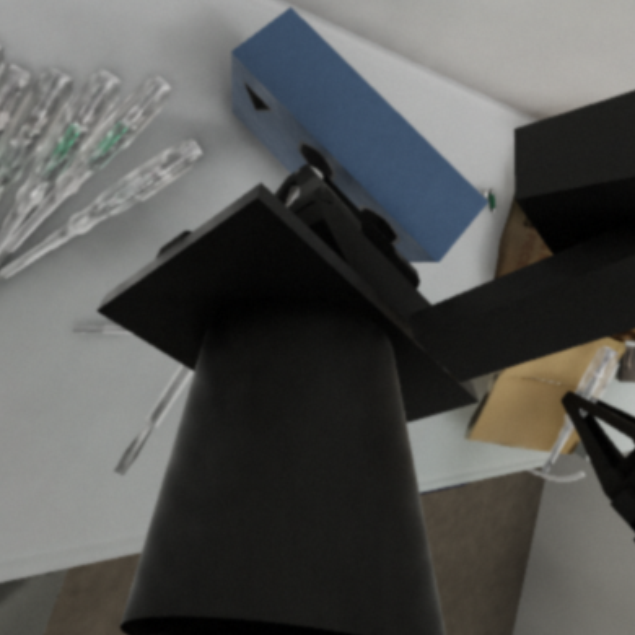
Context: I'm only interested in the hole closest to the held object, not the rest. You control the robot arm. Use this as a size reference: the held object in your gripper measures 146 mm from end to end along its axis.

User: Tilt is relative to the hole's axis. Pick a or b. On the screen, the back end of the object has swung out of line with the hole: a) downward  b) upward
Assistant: a
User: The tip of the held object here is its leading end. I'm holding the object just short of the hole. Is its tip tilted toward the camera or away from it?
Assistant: Away from the camera.
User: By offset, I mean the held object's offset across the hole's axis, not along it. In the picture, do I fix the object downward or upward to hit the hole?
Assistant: Fix it upward in the picture.
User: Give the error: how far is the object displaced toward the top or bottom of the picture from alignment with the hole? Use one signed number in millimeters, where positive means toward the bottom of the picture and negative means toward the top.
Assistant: +3.1 mm
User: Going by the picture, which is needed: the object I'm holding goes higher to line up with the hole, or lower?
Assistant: higher
